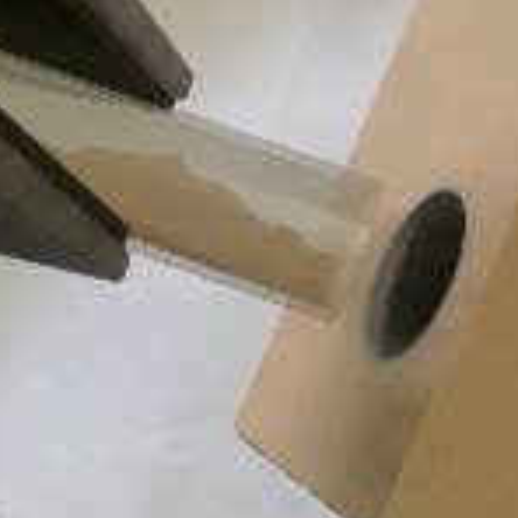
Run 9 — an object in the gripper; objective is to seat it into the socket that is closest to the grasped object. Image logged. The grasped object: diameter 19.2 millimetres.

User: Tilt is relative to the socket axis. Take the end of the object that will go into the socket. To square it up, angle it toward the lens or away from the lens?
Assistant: Away from the lens
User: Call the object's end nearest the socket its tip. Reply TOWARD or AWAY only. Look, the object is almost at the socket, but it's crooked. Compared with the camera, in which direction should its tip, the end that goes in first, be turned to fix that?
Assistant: AWAY
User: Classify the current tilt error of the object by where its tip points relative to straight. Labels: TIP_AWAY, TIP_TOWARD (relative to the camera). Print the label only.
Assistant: TIP_TOWARD
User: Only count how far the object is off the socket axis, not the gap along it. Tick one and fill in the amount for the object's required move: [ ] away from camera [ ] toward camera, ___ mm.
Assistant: Toward camera, 10.8 mm
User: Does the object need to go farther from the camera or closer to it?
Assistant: Closer to the camera, by 10.8 mm.
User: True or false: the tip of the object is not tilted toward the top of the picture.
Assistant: False
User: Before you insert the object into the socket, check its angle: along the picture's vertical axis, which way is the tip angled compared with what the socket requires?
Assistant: Up
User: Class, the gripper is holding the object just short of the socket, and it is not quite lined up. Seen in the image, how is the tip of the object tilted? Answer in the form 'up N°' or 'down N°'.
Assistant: up 4°
